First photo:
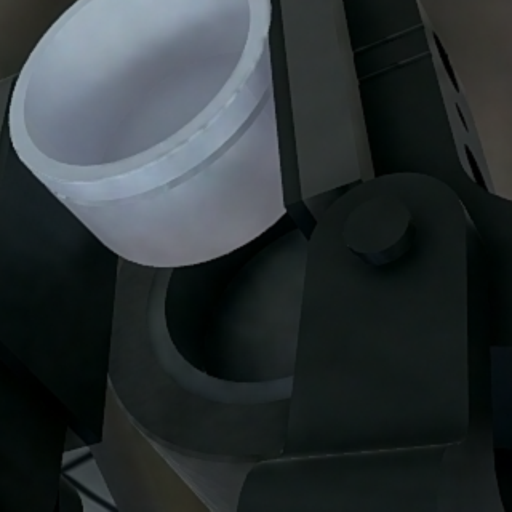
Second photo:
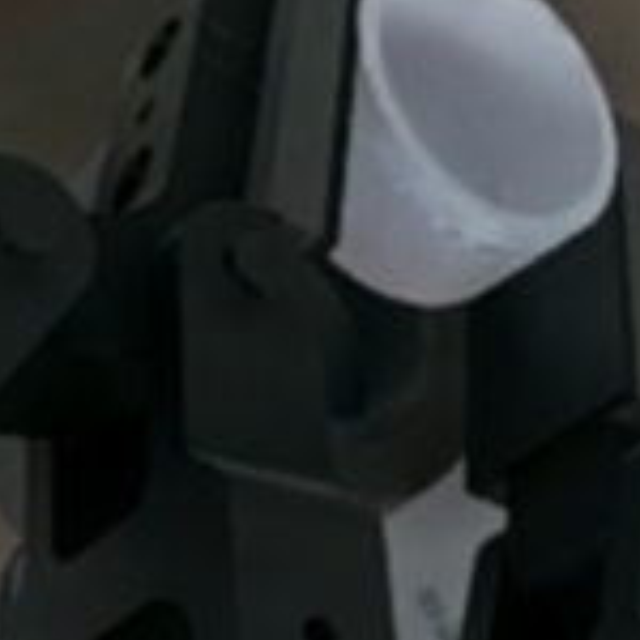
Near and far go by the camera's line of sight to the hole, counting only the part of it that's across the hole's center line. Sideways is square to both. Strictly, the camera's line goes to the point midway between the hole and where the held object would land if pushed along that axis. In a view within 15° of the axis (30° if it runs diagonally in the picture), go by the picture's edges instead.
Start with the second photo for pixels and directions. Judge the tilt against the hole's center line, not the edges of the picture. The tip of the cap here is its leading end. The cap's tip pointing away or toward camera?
away

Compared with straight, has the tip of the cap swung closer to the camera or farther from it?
farther

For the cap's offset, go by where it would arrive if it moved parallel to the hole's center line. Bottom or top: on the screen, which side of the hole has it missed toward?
top

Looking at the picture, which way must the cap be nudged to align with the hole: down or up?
Down

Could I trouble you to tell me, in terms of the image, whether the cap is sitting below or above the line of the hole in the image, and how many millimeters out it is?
Above, 2.8 mm

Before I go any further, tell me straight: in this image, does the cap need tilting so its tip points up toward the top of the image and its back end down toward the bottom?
No

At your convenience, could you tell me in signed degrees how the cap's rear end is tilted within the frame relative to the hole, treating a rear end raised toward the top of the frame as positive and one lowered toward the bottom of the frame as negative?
-4°

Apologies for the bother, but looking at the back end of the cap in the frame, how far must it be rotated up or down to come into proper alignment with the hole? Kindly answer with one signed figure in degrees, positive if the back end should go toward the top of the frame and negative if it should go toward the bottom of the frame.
+4°

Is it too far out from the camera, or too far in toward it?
Too far out from the camera, 2.1 mm.

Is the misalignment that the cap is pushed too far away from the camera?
Yes

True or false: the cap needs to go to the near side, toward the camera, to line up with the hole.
True
